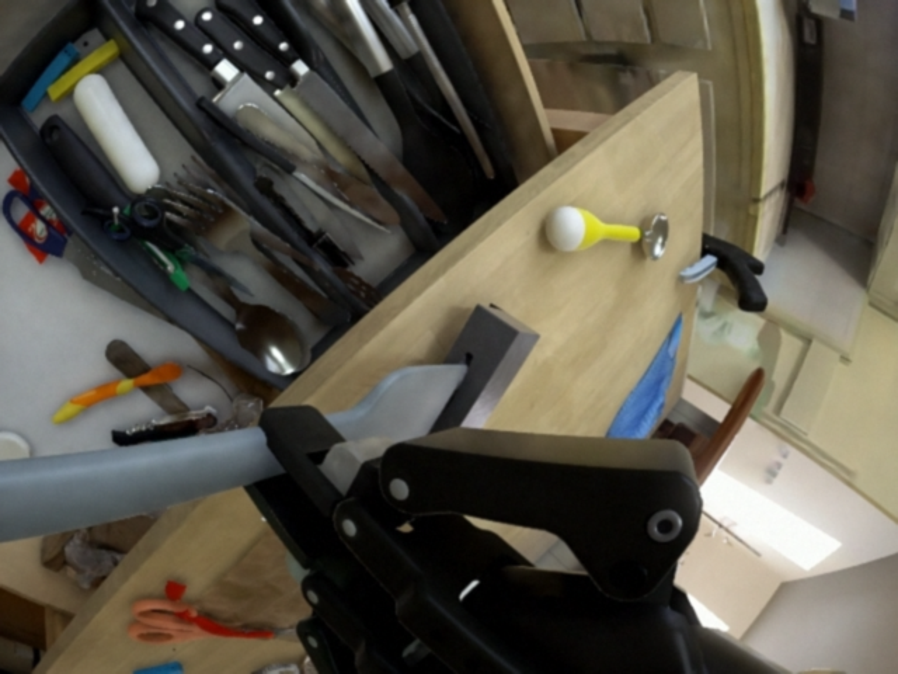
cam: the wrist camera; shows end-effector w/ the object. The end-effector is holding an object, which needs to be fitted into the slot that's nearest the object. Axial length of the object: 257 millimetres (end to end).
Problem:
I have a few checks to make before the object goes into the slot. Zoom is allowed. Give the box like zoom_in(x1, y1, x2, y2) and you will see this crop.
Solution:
zoom_in(80, 174, 580, 674)
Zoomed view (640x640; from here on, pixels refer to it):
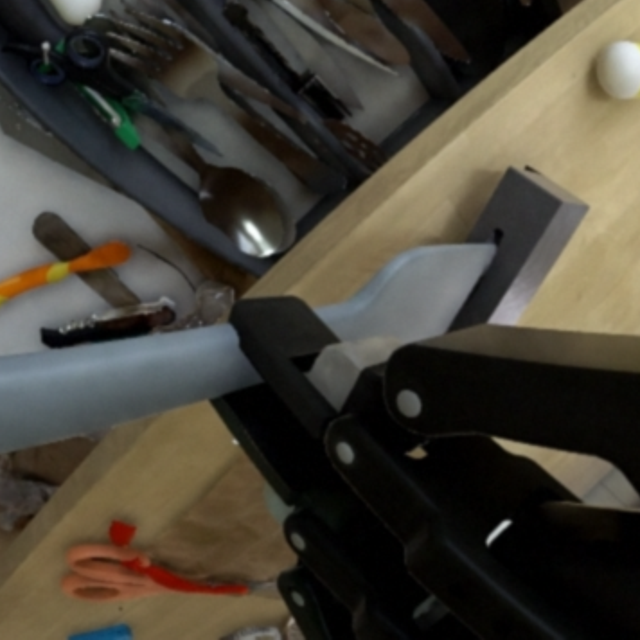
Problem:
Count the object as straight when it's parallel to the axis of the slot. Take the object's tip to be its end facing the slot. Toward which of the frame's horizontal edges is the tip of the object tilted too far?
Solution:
Toward the top edge
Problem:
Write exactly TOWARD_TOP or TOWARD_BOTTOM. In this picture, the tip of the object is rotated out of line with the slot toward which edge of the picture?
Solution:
TOWARD_TOP
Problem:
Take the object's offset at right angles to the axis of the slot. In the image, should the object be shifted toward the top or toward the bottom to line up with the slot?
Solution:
Toward the top
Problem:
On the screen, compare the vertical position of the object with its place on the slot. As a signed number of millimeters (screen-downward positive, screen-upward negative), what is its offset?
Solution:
+3.1 mm
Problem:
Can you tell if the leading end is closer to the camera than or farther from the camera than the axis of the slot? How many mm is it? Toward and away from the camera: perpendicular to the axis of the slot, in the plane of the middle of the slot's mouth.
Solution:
0.6 mm closer
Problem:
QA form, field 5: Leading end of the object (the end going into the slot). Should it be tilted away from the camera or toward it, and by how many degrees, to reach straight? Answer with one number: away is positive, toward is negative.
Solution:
-2°
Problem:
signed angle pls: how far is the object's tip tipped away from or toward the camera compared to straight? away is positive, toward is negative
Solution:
+2°
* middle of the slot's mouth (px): (465, 288)
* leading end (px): (466, 296)
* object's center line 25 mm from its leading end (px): (436, 305)
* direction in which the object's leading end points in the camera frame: [0.45, 0.02, 0.89]
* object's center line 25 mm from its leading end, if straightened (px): (433, 303)
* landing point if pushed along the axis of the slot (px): (468, 295)
